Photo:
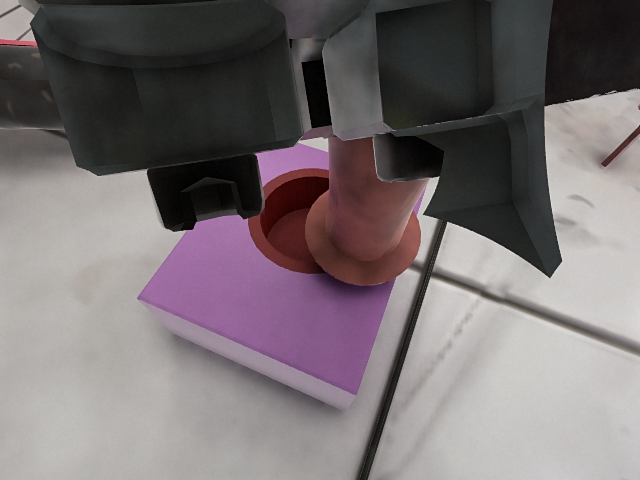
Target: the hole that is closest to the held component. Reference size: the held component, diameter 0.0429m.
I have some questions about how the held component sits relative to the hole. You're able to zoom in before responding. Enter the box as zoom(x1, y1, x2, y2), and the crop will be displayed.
zoom(260, 110, 630, 480)
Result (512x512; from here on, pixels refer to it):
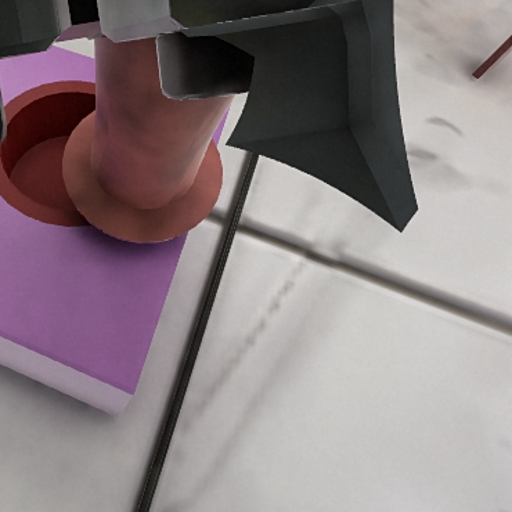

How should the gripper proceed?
Swing the held component's top 6° away from the camera, pivoting on its bottom. Move the held component 2.01 cm left and 1.12 cm away from the camera. Then guide it straight in.
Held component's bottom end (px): (141, 170)
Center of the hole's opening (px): (73, 146)
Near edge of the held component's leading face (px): (135, 244)
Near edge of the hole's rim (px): (63, 210)
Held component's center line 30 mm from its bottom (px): (156, 108)
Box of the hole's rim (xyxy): [0, 91, 146, 210]
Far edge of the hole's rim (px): (82, 92)
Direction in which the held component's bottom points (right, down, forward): [-0.01, 0.44, 0.90]
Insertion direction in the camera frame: [-0.03, 0.53, 0.85]
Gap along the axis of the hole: 0.82 cm
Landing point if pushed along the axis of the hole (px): (137, 185)
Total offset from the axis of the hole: 2.30 cm
